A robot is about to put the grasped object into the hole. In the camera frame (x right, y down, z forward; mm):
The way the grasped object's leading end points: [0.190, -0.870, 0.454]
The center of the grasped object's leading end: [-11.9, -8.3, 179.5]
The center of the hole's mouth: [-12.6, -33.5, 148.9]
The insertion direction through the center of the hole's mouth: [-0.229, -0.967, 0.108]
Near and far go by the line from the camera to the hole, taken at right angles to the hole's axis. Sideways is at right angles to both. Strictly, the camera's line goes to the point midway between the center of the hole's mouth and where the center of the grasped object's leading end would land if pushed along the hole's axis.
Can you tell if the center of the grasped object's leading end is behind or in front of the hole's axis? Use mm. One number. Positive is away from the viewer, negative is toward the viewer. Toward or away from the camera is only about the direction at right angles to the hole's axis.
33
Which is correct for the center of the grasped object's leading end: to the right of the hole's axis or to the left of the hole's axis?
left
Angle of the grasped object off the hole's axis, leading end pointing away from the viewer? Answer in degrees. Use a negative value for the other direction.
22
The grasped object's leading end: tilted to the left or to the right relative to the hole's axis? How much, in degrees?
24° right
